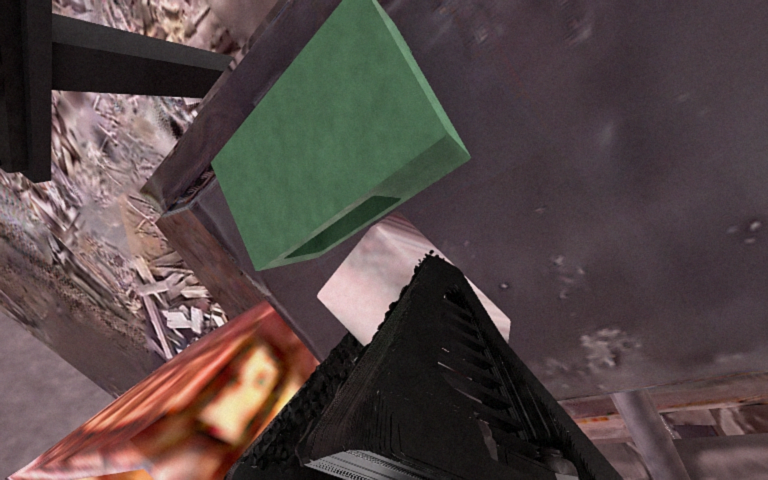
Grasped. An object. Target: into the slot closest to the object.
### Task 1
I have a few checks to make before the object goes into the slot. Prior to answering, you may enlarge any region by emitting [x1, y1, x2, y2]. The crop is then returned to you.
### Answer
[190, 140, 420, 370]
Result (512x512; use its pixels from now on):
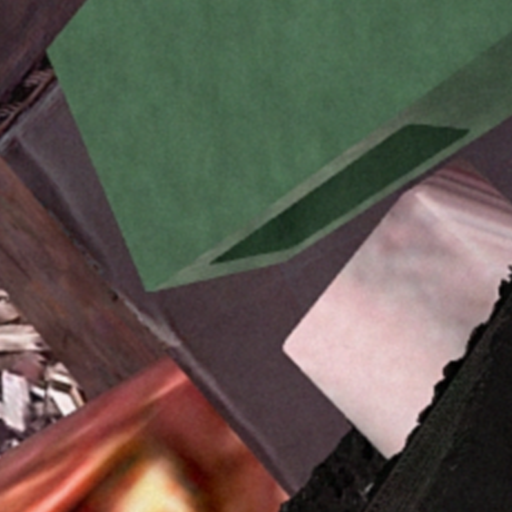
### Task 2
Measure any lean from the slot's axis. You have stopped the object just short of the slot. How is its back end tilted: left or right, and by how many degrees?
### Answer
Right, 18.8°
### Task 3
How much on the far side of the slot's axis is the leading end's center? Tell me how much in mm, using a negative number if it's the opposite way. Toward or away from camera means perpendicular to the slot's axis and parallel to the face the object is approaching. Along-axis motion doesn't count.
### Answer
-0.7
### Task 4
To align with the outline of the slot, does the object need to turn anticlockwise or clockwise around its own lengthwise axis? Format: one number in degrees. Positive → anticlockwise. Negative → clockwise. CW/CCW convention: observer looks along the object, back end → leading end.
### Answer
-10.8
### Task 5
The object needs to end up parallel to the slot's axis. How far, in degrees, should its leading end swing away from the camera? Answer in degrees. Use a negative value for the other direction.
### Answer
0.5
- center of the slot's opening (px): (338, 198)
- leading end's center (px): (365, 255)
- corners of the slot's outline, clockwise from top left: (205, 265), (408, 122), (473, 130), (292, 248)
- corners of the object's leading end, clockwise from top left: (402, 191), (462, 152), (340, 297), (277, 348)
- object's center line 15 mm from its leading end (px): (416, 306)
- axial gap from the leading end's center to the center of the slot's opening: 13.6 mm
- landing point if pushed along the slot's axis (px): (337, 197)
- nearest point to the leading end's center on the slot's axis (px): (365, 255)
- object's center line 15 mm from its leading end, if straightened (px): (396, 320)
